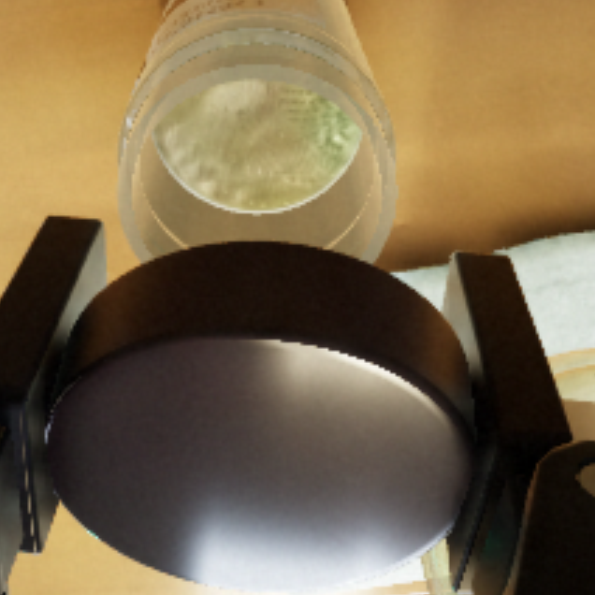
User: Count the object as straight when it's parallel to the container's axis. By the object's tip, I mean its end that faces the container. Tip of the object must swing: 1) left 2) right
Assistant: 1

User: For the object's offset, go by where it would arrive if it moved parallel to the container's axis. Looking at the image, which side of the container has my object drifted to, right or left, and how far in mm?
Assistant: Right, 1.0 mm

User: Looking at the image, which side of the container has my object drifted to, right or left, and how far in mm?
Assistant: Right, 1.0 mm

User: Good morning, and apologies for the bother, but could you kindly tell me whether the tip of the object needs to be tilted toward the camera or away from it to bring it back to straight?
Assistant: Away

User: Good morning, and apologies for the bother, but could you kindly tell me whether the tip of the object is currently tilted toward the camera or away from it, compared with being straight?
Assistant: Toward

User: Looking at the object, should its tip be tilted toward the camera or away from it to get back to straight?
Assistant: away

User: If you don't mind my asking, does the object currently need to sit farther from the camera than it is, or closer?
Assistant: closer

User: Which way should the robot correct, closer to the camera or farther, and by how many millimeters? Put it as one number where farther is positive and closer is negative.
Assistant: -7.4 mm
